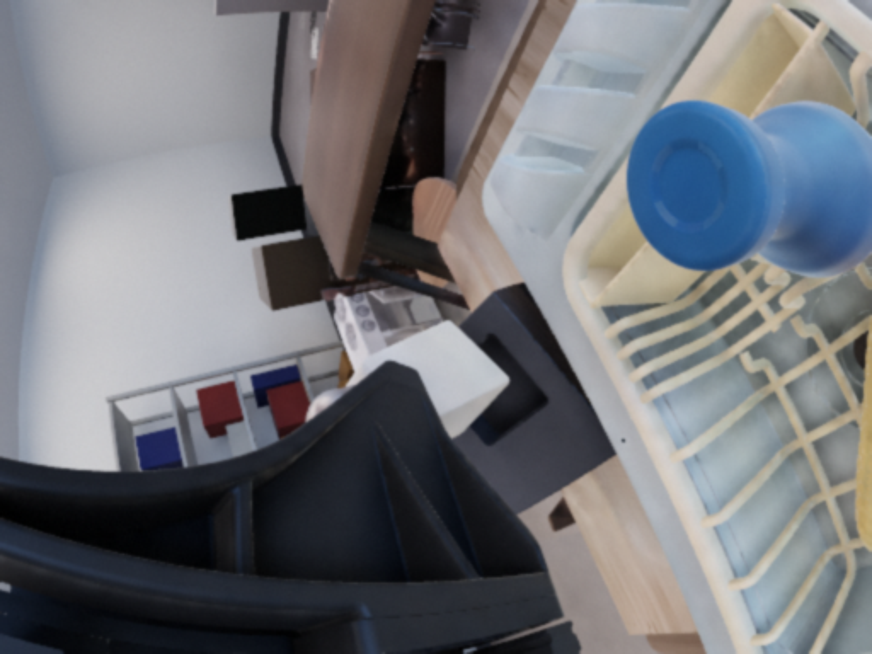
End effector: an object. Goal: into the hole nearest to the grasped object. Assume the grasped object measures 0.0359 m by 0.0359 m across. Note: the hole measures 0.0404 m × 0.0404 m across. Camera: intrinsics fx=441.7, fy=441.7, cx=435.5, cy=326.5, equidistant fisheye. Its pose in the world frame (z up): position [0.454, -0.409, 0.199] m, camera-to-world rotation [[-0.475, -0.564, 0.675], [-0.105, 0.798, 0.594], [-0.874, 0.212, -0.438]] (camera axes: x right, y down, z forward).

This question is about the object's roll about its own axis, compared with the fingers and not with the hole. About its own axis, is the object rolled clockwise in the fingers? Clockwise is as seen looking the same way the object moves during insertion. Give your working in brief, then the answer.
Across its leading end, its midline runs from [426, 348] to [485, 409]
Square in the fingers, that would run from [429, 344] to [481, 412]
So it's rolled about 7° counterclockwise
So: No
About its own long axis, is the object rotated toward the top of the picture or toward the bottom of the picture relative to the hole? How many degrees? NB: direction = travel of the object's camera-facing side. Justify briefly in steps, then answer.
Across its leading end, its midline runs from [426, 348] to [485, 409]
Matched to the hole, that would run from [428, 345] to [481, 412]
So it's rolled about 7° toward the top of the picture
So: Up, 7°
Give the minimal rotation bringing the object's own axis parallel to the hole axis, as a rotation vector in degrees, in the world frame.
[-2, -1, -2]
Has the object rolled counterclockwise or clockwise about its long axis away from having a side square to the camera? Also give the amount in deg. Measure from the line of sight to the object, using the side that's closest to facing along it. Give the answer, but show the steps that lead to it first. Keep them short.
Across its leading end, its midline runs from [426, 348] to [485, 409]
Square to the camera, that would run from [435, 340] to [474, 416]
So it's rolled about 19° counterclockwise
So: Counterclockwise, 19°
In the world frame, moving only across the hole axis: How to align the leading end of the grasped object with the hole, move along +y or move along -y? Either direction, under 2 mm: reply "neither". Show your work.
Move right ≈ 8.3 mm, along [-0.80, -0.29, -0.53]
Move toward the bottom of the picture ≈ 11.1 mm, along [-0.40, 0.91, 0.11]
y: 8.3 × -0.29 + 11.1 × 0.91 = 7.7 mm
So: +y
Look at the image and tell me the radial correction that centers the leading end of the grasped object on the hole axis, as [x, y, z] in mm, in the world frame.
[-11.1, 7.7, -3.2]
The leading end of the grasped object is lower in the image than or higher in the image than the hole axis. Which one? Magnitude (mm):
Higher, 11.1 mm
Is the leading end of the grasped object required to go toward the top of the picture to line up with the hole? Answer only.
No
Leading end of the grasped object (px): [455, 378]
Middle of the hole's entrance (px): [489, 392]
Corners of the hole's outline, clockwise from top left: [434, 383], [490, 330], [551, 401], [488, 448]
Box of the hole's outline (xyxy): [434, 330, 551, 448]
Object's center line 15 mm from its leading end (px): [437, 387]
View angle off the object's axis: 31°
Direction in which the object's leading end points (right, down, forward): [0.50, -0.14, 0.86]
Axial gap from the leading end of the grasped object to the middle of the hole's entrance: 18.6 mm
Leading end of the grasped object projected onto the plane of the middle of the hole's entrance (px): [473, 366]
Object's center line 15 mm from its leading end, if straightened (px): [437, 389]
